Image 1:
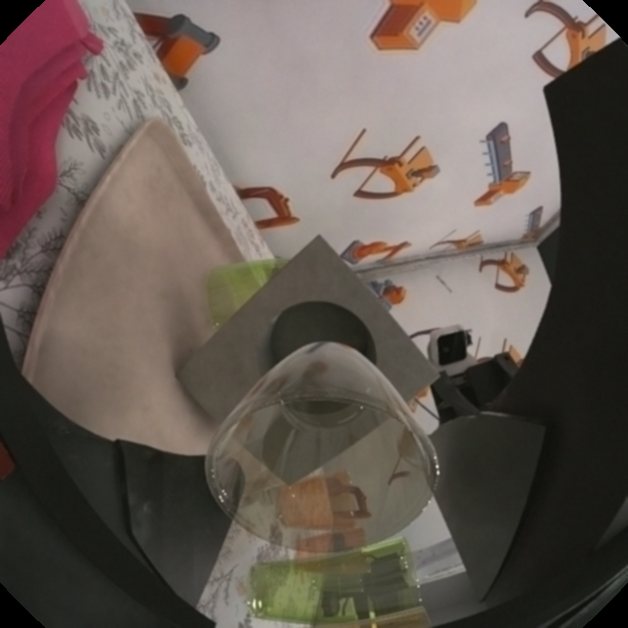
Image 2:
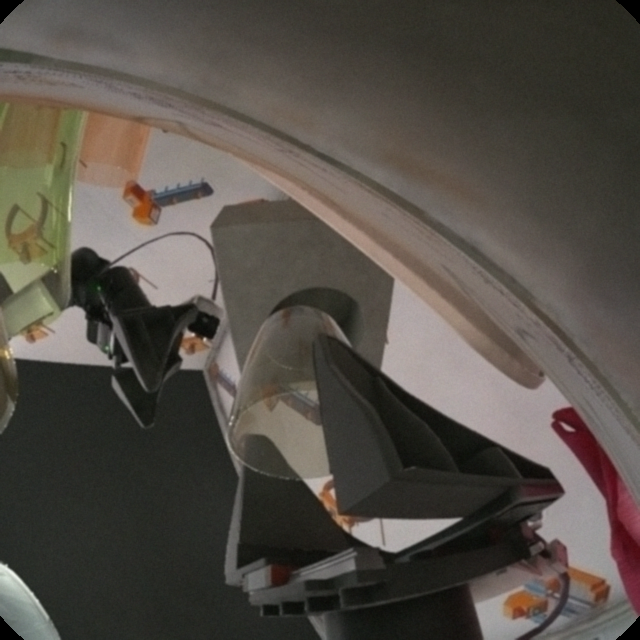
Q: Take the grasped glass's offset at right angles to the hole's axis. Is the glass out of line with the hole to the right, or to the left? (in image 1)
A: right

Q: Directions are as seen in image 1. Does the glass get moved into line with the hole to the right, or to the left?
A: left

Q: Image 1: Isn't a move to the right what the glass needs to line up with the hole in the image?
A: No

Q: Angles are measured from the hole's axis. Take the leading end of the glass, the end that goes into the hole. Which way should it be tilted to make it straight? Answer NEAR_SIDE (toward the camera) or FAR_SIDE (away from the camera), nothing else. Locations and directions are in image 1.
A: FAR_SIDE

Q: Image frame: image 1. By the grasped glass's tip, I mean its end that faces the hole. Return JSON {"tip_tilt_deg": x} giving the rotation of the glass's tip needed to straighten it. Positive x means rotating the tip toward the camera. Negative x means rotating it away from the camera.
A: {"tip_tilt_deg": -3.4}

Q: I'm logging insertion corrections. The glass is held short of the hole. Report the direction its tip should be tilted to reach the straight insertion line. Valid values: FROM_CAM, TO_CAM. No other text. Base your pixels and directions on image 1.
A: FROM_CAM

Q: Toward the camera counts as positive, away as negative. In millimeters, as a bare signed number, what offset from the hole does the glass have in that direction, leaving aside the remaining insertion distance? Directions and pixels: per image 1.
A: -11

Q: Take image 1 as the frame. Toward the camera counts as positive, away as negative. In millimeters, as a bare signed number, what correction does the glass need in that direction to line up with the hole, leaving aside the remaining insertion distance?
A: 11
